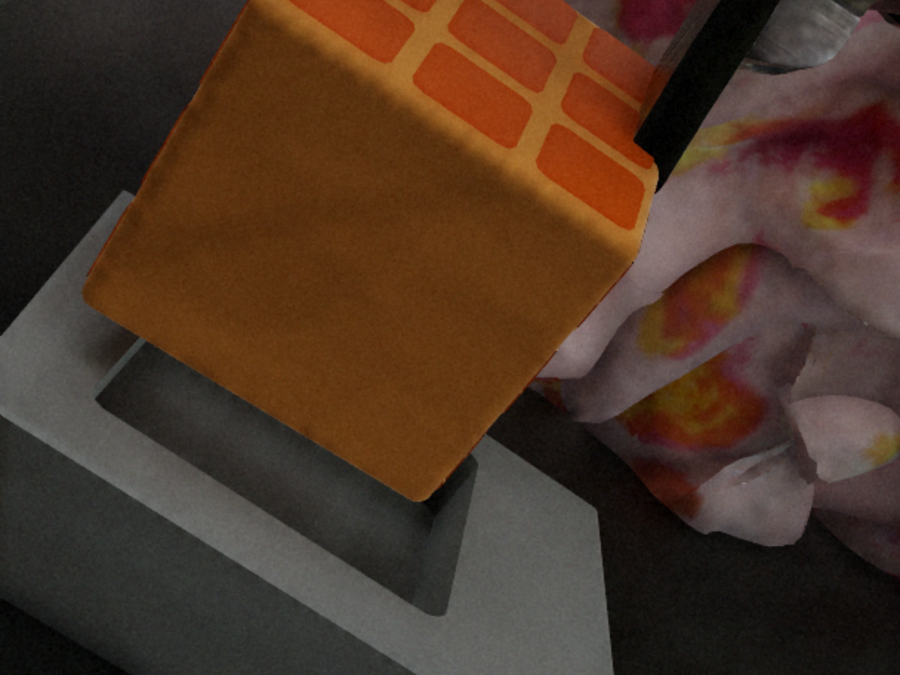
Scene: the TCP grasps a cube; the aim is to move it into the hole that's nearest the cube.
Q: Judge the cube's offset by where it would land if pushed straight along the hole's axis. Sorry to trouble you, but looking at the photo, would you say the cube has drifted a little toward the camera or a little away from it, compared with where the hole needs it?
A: away

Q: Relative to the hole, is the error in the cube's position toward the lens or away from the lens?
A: Away from the lens

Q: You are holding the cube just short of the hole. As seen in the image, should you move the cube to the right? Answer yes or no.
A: Yes

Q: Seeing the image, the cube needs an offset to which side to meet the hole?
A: The right

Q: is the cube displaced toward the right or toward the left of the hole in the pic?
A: toward the left

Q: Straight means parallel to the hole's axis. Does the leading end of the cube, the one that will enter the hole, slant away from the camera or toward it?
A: away
